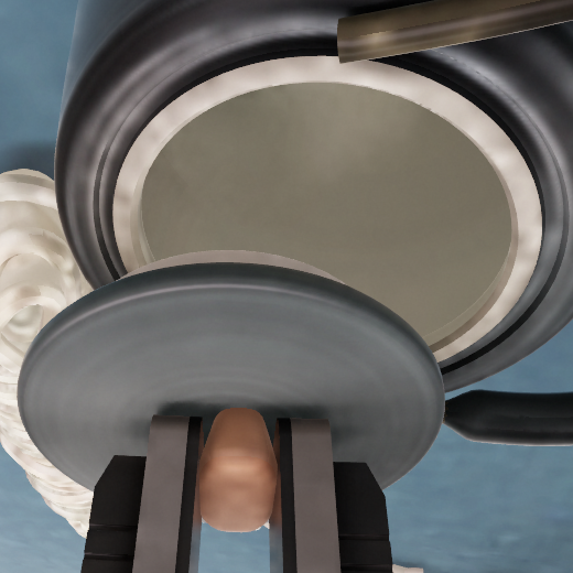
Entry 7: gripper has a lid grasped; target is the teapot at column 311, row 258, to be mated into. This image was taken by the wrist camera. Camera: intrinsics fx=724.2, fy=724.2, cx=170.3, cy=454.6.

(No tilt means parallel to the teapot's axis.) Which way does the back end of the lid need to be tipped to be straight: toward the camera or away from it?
The back end needs to be tipped away from the camera.
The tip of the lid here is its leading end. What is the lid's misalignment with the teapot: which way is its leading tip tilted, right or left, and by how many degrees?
Left, 9.1 degrees
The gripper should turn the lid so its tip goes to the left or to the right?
So the tip goes to the right.
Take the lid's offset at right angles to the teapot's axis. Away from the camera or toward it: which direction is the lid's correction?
Toward the camera.
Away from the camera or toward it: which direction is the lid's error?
Away from the camera.
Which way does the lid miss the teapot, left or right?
left
